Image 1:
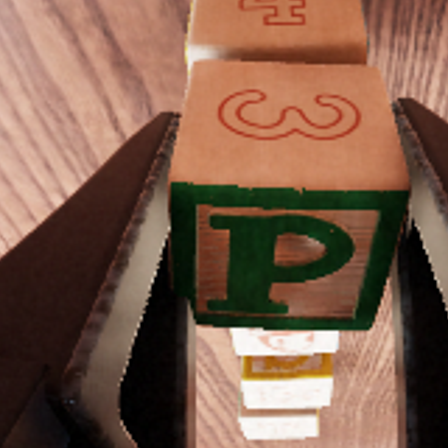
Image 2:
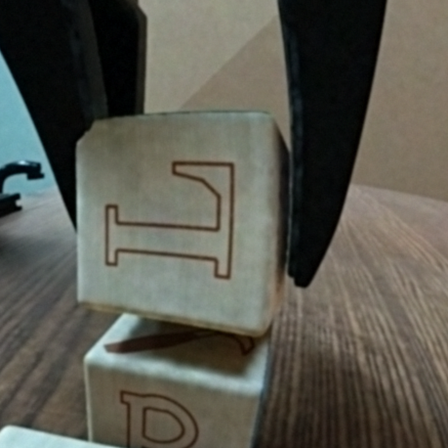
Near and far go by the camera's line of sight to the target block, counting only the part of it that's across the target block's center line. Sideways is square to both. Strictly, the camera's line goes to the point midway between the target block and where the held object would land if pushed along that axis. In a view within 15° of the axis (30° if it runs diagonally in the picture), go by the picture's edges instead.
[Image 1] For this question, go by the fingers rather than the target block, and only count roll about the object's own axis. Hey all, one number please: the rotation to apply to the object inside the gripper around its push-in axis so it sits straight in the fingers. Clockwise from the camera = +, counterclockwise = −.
-6°

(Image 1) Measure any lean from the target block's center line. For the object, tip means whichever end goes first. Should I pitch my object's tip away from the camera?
No.

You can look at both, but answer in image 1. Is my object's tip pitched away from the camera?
Yes.

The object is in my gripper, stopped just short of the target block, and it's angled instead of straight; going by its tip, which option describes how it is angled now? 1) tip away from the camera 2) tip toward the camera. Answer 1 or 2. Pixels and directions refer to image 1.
1

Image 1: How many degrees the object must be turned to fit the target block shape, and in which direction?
5° counterclockwise
